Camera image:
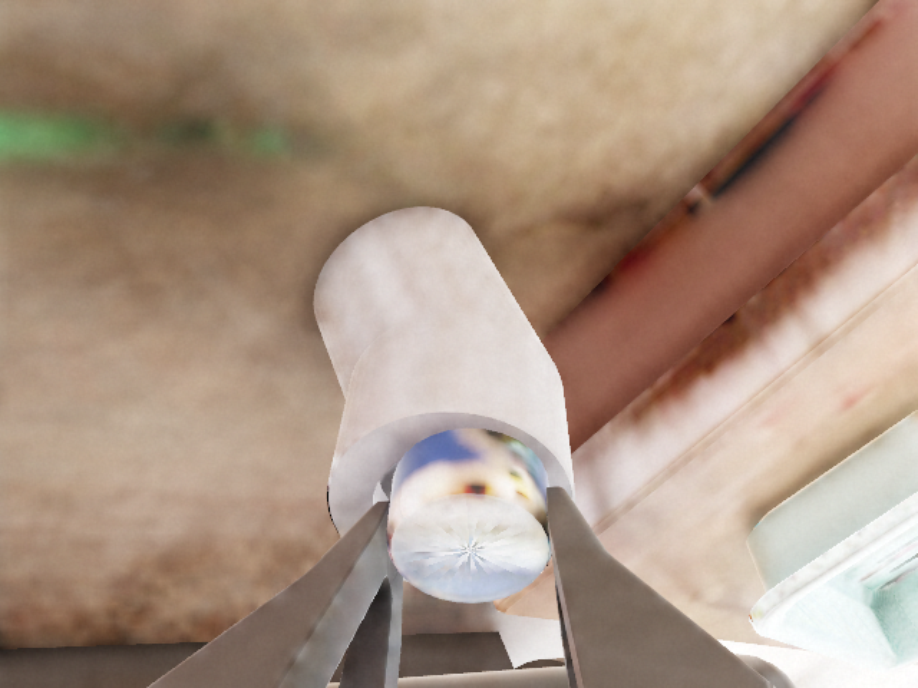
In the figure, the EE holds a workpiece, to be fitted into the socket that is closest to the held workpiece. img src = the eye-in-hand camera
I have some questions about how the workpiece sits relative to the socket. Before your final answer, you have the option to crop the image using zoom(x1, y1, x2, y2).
zoom(270, 280, 660, 670)
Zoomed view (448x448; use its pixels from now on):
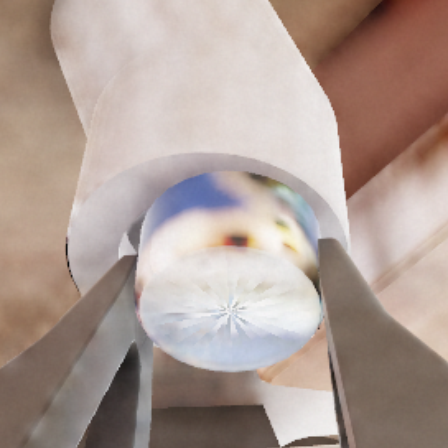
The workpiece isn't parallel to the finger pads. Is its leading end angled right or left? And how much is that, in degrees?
0 degrees
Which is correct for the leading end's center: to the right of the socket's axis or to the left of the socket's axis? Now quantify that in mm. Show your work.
Leading end at (230, 239), socket at (207, 261)
Gap along the axis ≈ 2.0 mm
Pushed straight in, it lands at (230, 231)
Its miss has a component of 21.8 px right
Scale that way ≈ 5.84 px/mm
Offset = 21.8 / 5.84 = 3.7 mm
=> 3.7 mm right
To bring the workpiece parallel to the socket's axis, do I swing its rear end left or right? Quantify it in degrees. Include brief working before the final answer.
Leading end at (230, 239)
10 mm back along its center line: (229, 283)
If it were straight, that would be at (229, 283)
The difference has a component of 0.2 px right
At about 6.28 px/mm, that's 0.2 / 6.28 = 0.0 mm
Its rear end leans asin(0.0 / 10) = 0° that way
=> 0 degrees
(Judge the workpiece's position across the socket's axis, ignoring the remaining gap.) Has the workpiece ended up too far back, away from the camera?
No
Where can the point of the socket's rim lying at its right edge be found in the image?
(298, 265)
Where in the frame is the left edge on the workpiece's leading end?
(140, 236)
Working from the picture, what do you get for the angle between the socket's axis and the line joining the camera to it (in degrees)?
45
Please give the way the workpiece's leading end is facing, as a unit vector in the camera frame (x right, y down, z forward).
[0.02, -0.56, 0.83]
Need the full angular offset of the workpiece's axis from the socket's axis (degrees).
0
